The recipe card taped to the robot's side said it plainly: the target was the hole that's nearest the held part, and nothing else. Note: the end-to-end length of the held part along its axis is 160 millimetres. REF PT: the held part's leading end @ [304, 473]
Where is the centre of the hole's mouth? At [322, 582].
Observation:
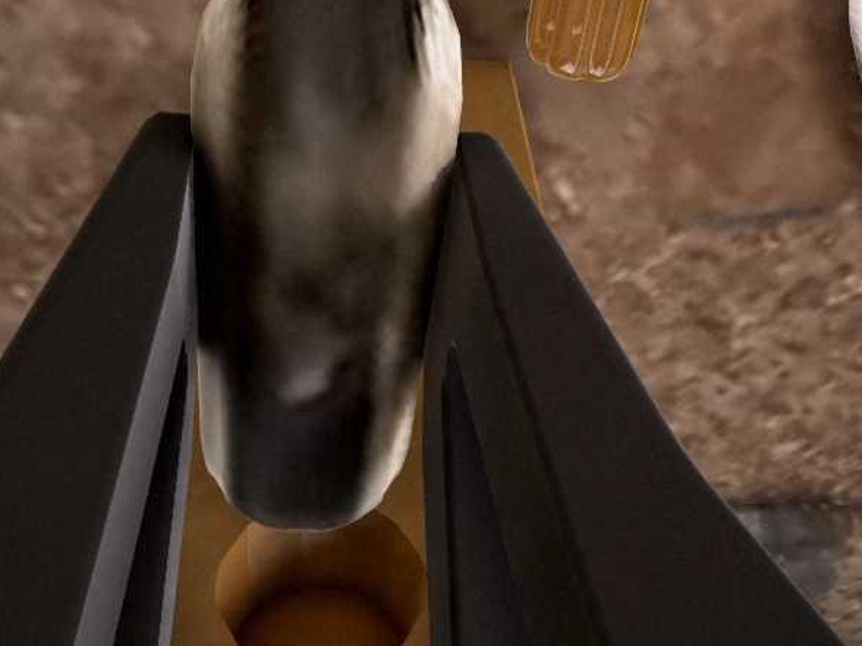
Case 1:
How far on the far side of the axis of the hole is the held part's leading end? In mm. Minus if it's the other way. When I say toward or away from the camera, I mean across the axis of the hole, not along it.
1

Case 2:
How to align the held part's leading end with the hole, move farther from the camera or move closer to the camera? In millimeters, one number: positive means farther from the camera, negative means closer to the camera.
-1

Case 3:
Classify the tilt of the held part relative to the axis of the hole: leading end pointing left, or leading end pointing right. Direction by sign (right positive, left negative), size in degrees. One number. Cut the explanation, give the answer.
-1

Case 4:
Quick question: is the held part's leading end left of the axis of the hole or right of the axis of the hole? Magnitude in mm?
Left, 2 mm

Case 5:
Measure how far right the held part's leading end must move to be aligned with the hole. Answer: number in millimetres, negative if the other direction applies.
2

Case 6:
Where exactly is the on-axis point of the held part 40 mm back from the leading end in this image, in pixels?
[321, 106]

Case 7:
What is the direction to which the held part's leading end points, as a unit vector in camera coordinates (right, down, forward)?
[-0.12, 0.72, 0.68]

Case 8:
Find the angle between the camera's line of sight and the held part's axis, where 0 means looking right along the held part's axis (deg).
37°

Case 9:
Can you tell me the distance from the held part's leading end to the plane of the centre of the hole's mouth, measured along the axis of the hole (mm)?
17 mm

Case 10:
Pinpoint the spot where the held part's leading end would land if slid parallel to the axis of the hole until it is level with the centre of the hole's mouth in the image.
[301, 577]

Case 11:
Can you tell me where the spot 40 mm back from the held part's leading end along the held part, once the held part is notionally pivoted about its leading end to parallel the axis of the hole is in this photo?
[316, 107]
